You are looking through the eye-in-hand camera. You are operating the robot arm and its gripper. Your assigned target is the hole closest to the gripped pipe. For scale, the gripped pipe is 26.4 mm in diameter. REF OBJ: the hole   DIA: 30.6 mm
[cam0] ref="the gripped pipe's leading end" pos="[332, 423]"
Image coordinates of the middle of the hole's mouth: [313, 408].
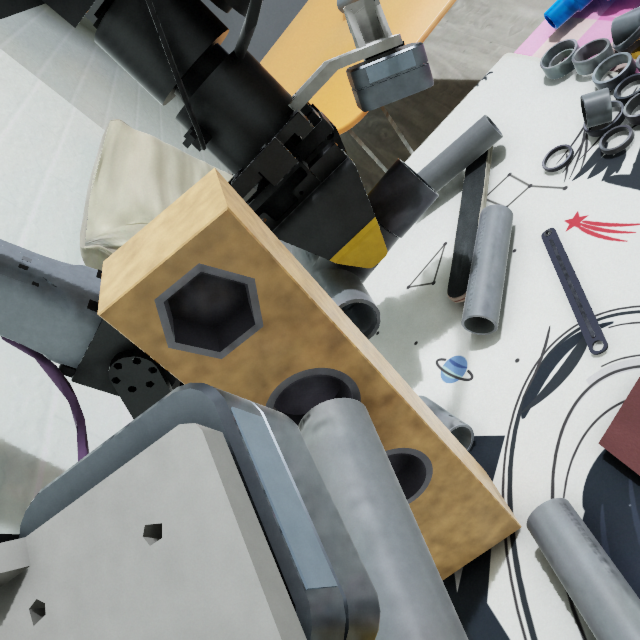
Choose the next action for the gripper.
Swing the gripped pipe's rear end 9 deg nearer to the camera, pivoting on its leading end. Move the gripped pipe 4.7 mm to the left and 2.6 mm nearer to the camera. Then push it straight in.
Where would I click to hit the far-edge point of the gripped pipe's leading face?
[340, 443]
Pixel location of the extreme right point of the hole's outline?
[352, 393]
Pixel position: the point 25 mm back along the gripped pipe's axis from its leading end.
[354, 479]
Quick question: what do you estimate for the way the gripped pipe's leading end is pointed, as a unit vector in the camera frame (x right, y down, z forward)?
[-0.27, -0.62, 0.73]
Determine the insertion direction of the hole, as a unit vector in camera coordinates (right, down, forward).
[-0.24, -0.51, 0.83]
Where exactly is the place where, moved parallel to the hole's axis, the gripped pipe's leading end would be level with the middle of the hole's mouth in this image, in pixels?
[327, 408]
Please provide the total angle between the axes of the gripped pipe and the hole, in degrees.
9
